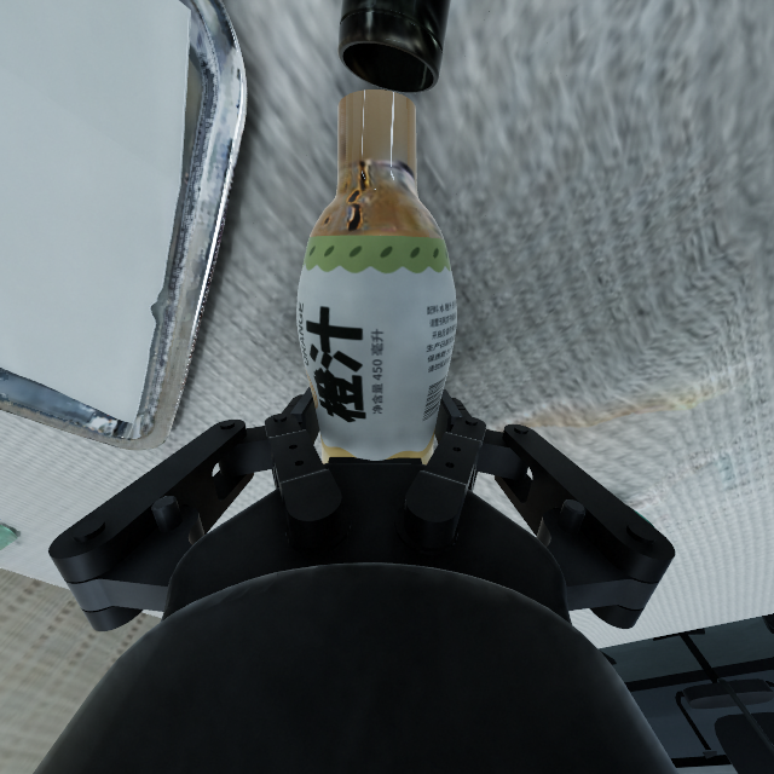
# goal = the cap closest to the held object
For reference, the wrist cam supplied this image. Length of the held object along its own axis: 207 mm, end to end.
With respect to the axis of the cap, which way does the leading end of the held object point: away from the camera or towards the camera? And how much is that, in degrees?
Away, 6 degrees

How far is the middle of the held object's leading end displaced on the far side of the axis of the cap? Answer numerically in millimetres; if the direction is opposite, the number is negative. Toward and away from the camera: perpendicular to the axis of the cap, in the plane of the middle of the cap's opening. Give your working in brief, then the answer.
Leading end at [377, 110], cap at [388, 70]
Gap along the axis ≈ 8.9 mm
Pushed straight in, it lands at [381, 72]
Its miss has a component of 3.8 px away from the camera
Scale that way ≈ 1.42 px/mm
Offset = 3.8 / 1.42 = 2.7 mm
Answer: 2.7

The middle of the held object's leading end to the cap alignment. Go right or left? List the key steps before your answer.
Leading end at [377, 110], cap at [388, 70]
Gap along the axis ≈ 8.9 mm
Pushed straight in, it lands at [381, 72]
Its miss has a component of 7.5 px left
Scale that way ≈ 3.24 px/mm
Offset = 7.5 / 3.24 = 2.3 mm
Answer: Right

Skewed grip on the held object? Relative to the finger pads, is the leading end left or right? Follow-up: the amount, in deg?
Left, 1 degree

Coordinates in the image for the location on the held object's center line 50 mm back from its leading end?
[377, 271]

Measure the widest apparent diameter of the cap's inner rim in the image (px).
94 px

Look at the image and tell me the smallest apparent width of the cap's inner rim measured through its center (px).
41 px

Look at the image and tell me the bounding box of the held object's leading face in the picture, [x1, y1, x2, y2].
[337, 89, 416, 126]

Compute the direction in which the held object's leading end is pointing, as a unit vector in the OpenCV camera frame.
[0.01, -0.90, -0.44]

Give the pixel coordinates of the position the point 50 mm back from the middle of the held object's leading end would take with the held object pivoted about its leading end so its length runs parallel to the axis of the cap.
[359, 268]
